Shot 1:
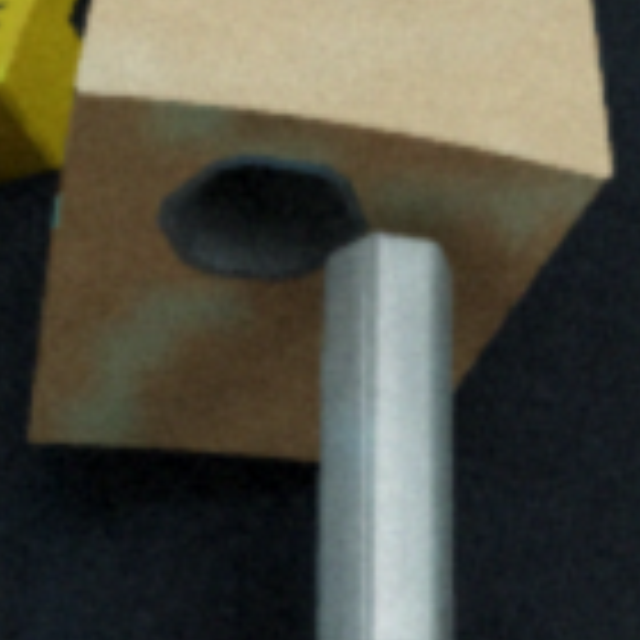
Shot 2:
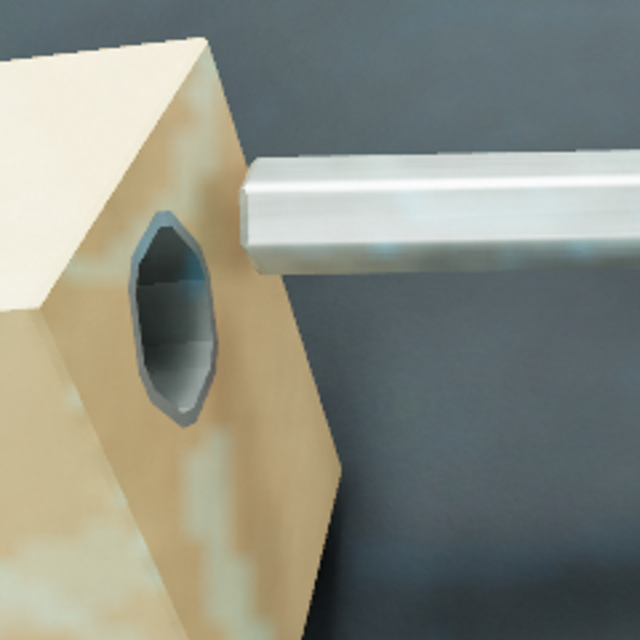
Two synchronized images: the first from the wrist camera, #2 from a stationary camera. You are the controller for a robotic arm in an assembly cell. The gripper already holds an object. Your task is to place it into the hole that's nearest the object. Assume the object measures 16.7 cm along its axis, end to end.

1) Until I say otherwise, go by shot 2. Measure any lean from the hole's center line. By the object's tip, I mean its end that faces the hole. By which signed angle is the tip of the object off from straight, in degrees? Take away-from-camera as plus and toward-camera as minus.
-4.4°
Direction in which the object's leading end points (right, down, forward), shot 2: [-1.00, 0.02, 0.00]
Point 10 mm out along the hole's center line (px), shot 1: (257, 307)
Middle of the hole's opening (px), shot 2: (176, 318)
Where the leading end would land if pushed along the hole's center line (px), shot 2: (198, 222)
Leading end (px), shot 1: (388, 258)
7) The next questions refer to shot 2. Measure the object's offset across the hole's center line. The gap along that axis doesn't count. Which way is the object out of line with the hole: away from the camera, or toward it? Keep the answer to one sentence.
It is out of line away from the camera.
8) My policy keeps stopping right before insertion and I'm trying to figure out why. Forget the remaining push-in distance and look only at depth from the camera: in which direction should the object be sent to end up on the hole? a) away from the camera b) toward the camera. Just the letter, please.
b
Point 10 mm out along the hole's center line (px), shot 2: (291, 306)
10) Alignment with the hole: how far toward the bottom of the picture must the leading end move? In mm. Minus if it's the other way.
+8
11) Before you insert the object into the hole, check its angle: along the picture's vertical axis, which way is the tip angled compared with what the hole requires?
Up
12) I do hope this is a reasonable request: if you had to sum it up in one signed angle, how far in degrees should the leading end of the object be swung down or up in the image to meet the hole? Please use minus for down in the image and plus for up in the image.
-4.9°
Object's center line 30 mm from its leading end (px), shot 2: (584, 210)
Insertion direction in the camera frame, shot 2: [-0.99, 0.11, 0.08]
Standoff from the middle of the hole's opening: 5 mm
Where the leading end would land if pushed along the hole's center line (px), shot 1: (388, 217)
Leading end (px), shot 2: (251, 216)
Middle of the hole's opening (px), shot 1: (262, 221)
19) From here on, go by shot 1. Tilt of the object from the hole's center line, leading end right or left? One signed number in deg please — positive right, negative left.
+0.5
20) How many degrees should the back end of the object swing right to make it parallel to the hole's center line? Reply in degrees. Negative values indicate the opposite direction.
+0.5
